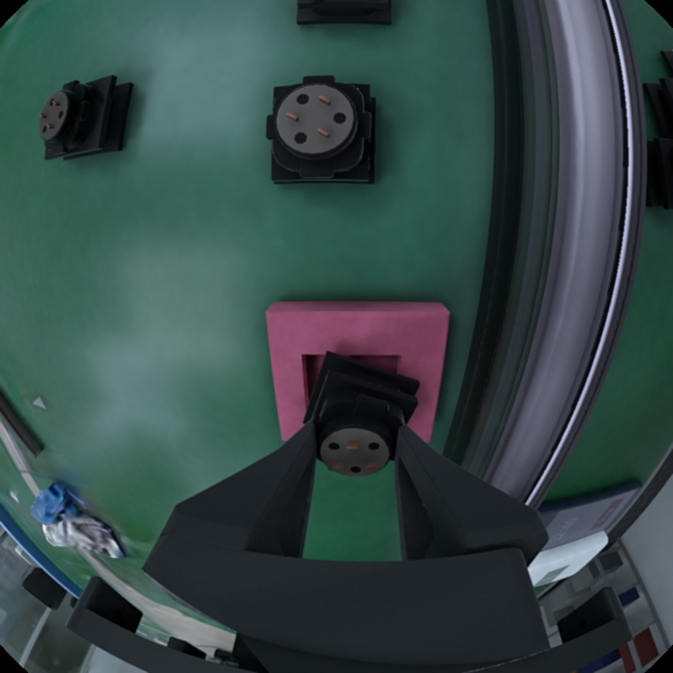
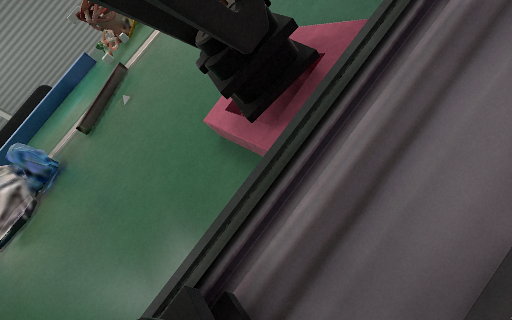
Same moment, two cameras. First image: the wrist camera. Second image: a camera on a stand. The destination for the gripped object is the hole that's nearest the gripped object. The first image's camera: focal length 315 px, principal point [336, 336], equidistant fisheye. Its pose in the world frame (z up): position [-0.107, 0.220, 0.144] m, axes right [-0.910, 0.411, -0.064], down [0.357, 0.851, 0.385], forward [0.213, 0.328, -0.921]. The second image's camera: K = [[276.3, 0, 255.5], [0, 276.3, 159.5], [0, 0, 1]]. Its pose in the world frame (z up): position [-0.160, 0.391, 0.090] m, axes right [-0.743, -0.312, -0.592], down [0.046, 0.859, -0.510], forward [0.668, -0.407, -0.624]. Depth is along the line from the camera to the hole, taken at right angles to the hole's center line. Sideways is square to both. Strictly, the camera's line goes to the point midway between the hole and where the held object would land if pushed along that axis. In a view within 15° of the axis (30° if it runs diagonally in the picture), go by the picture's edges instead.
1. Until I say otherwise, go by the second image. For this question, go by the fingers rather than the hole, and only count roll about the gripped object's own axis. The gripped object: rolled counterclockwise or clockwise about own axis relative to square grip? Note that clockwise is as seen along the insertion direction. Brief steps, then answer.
Across its leading end, its midline runs from [238, 106] to [297, 45]
Square in the fingers, that would run from [243, 109] to [291, 44]
So it's rolled about 18° clockwise
=> Clockwise
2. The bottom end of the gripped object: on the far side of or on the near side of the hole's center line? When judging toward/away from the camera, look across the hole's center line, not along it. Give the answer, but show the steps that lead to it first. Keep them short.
The second image: leading end at [267, 76], hole at [269, 84]
The first image: leading end at [358, 401], hole at [351, 394]
Let g be the gap along the axis, d the offset away from the second image's camera, and s the offset to the right in the second image
s ≈ 1.7 mm
In the second image it looks 3.7 mm out along the axis: 0.87 g + 0.5 d = 3.7
In the first image it looks 3.8 mm across the axis (right is positive): -0.93 d + 0.37 s = 3.8
Solving: g = 6.2 mm, d = -3.4 mm
=> Near side
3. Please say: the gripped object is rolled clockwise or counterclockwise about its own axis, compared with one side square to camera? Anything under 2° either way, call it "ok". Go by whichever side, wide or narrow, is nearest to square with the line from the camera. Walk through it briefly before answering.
Across its leading end, its midline runs from [238, 106] to [297, 45]
Square to the camera, that would run from [237, 104] to [299, 46]
So it's rolled about 5° counterclockwise
=> Counterclockwise
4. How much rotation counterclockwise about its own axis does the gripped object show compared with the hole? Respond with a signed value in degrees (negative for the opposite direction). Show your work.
Across its leading end, its midline runs from [238, 106] to [297, 45]
Matched to the hole, that would run from [243, 109] to [290, 44]
So it's rolled about 19° clockwise
=> -19
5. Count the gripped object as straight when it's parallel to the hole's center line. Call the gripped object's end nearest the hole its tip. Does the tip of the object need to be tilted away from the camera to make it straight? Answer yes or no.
yes
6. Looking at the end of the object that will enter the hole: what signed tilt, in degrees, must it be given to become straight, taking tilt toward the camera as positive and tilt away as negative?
-2°
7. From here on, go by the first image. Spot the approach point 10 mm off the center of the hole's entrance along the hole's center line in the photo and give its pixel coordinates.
[350, 406]
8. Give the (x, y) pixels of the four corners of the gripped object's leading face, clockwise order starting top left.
[326, 349], [419, 380], [385, 443], [303, 419]
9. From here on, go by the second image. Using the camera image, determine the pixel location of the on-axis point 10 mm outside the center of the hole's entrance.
[258, 71]
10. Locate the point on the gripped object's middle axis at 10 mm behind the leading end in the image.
[254, 62]
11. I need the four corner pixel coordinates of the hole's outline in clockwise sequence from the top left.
[267, 53], [325, 53], [272, 126], [224, 110]
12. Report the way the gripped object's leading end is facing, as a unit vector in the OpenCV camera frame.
[0.62, 0.51, 0.59]
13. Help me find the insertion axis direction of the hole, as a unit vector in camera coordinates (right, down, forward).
[0.59, 0.51, 0.62]
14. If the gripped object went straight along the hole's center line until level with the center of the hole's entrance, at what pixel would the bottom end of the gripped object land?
[274, 85]
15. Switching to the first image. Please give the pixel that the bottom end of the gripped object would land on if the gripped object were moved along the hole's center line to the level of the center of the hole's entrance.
[359, 394]
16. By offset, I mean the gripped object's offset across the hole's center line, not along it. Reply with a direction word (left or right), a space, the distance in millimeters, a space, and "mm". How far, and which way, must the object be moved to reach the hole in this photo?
left 3.8 mm
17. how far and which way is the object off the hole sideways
3.8 mm right
